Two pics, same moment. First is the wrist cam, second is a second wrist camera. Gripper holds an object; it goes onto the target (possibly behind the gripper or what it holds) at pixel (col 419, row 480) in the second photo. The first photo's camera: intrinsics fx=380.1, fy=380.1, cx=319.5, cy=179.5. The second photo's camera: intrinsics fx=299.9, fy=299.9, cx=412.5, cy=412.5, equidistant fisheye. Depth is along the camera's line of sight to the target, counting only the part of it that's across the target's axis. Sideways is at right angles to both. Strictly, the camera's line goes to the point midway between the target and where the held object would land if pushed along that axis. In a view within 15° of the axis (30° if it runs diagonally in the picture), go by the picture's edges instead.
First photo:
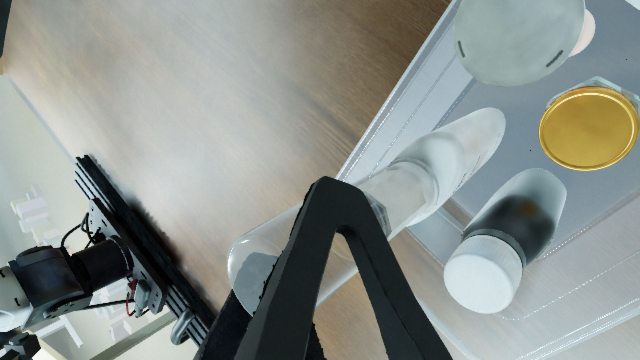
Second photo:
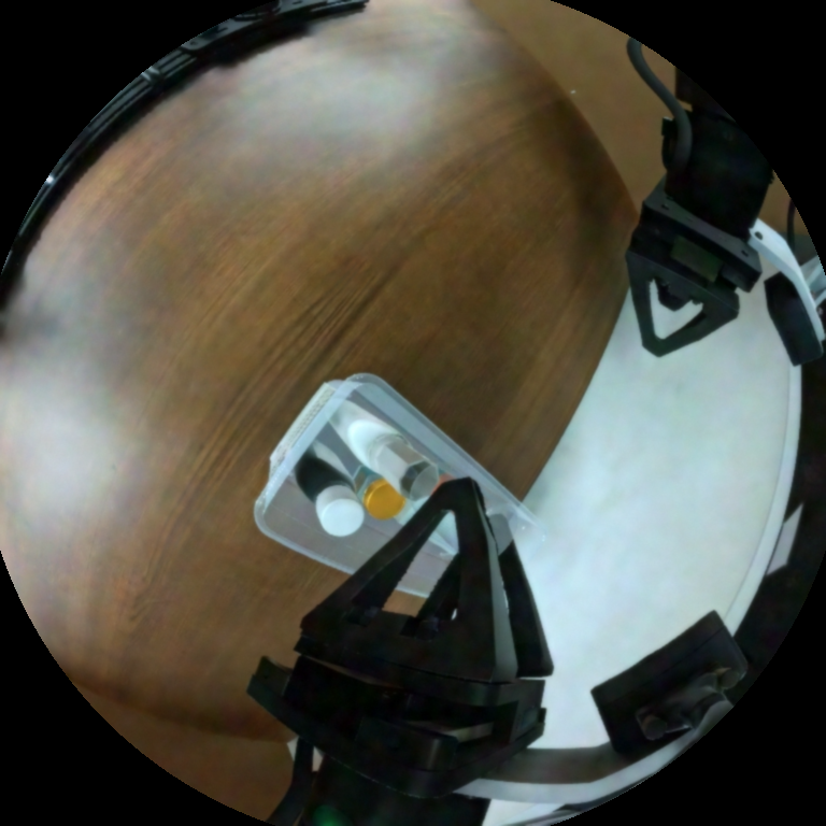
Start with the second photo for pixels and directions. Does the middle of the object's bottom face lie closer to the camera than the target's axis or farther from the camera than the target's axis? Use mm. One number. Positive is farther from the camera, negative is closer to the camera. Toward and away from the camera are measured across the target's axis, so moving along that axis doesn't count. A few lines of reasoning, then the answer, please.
The second photo: leading end at (436, 489), target at (419, 480)
The first photo: leading end at (347, 223), target at (362, 220)
Let g be the gap along the axis, d the offset away from the second photo's camera, and s the offset downward in the second photo
s ≈ -1.9 mm
In the second photo it looks 10.0 mm out along the axis: 0.61 g + 0.79 d + 0.01 s = 10.0
In the first photo it looks 5.2 mm out along the axis: 0.63 g - 0.77 d - 0.12 s = 5.2
Solving: g = 12.0 mm, d = 3.4 mm
Final answer: 3.4
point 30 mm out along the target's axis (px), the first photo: (317, 252)
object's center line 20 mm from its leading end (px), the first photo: (315, 245)
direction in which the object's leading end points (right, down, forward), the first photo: [0.58, -0.29, 0.76]
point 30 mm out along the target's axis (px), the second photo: (449, 505)
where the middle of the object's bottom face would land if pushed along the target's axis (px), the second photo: (425, 481)
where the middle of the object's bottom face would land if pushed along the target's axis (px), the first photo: (363, 212)

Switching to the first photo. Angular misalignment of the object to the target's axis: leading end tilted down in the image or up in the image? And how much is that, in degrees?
1 deg up
